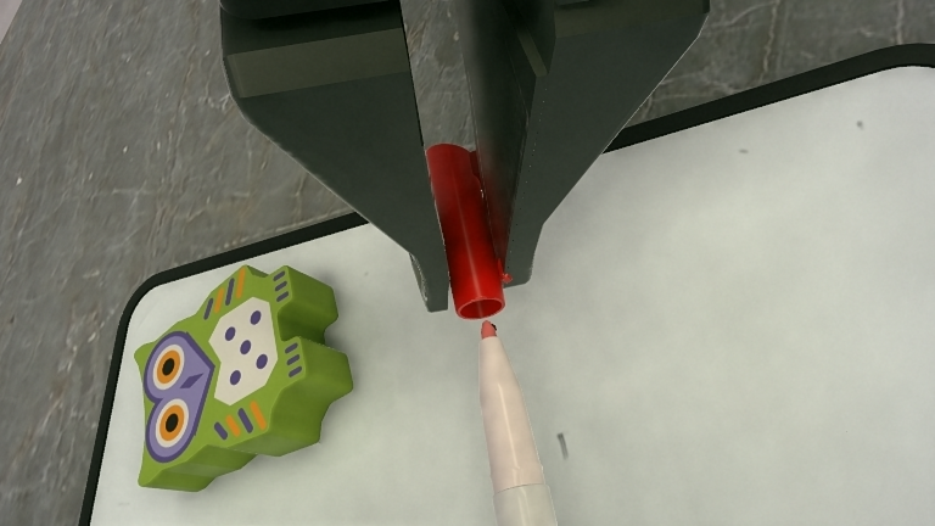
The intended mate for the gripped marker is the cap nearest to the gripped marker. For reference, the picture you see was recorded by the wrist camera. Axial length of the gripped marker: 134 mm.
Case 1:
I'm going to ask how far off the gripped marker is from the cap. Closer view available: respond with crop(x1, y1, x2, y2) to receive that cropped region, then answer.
crop(310, 190, 590, 470)
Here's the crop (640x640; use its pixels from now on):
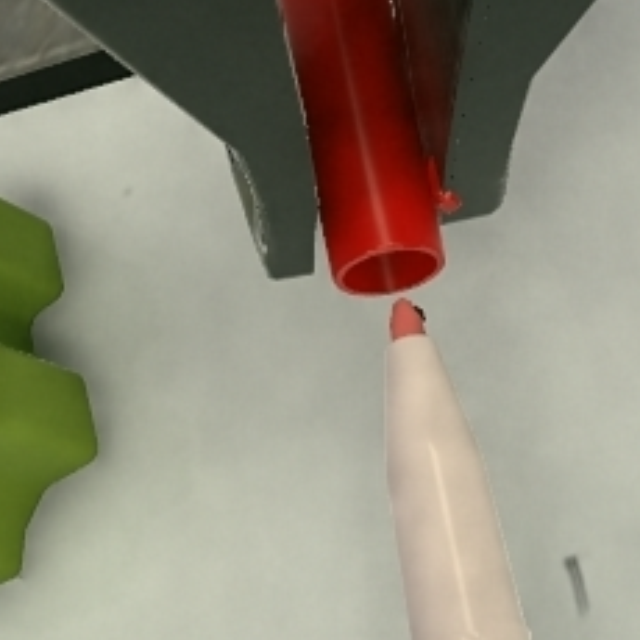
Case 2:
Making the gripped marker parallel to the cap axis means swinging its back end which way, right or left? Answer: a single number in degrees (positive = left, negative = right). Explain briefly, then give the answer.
Leading end at [402, 299]
20 mm back along its center line: [447, 525]
If it were straight, that would be at [450, 527]
The difference has a component of 2.3 px left
At about 12.6 px/mm, that's 2.3 / 12.6 = 0.2 mm
Its back end leans asin(0.2 / 20) = 1° that way, so its leading end points right
=> -1
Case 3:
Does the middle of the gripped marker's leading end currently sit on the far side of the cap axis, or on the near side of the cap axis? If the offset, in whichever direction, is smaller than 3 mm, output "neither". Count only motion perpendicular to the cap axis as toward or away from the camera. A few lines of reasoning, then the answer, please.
Leading end at [402, 299], cap at [390, 272]
Gap along the axis ≈ 5.7 mm
Pushed straight in, it lands at [389, 239]
Its miss has a component of 31.5 px to the near side
Scale that way ≈ 4.67 px/mm
Offset = 31.5 / 4.67 = 6.7 mm
=> near side
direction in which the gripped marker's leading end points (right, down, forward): [-0.17, -0.86, 0.49]
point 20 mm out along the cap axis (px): [434, 483]
